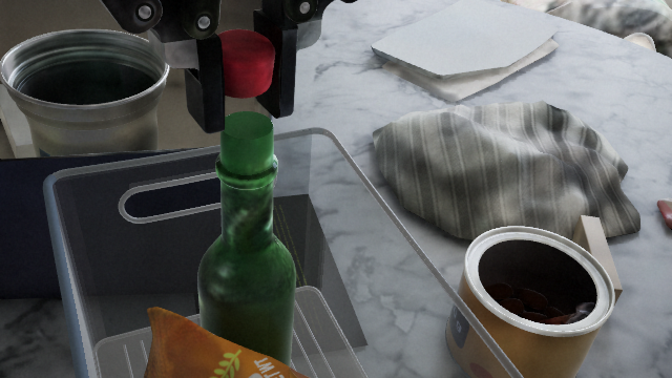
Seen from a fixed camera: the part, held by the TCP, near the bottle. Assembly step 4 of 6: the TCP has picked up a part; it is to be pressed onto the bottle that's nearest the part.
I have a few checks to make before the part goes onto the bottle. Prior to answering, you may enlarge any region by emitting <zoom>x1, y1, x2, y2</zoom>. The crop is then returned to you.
<zoom>160, 30, 320, 190</zoom>
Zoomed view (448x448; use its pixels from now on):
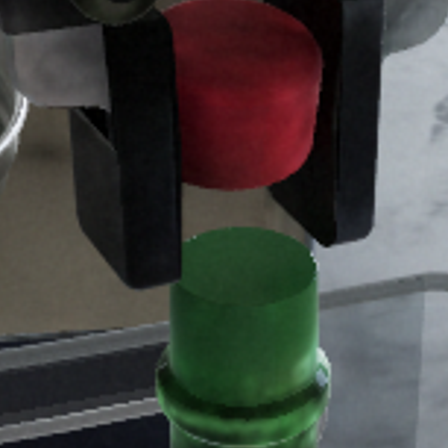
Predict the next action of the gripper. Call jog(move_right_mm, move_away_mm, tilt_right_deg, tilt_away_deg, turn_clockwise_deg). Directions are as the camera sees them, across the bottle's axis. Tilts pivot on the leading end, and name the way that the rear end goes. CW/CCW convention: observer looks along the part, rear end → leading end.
jog(2.7, 2.4, -3, 9, 0)
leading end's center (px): [223, 133]
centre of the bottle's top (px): [243, 264]
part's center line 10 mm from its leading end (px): [227, 71]
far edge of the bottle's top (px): [243, 225]
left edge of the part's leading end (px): [131, 127]
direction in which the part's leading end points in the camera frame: [-0.16, 0.67, 0.72]
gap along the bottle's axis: 22 mm
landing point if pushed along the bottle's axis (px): [224, 273]
